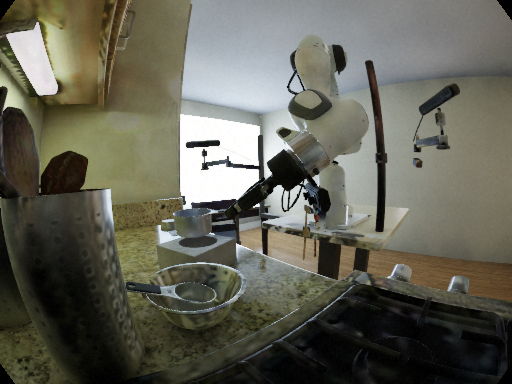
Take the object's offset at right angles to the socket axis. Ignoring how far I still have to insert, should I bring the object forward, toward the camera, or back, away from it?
I should bring it forward.

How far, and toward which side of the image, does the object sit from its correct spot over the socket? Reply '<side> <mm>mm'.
left 6.3mm

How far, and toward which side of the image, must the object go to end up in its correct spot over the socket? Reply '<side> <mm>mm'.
right 6.3mm

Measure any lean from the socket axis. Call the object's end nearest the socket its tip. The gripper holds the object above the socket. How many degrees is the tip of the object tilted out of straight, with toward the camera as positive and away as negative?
-3°

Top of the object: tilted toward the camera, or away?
Toward
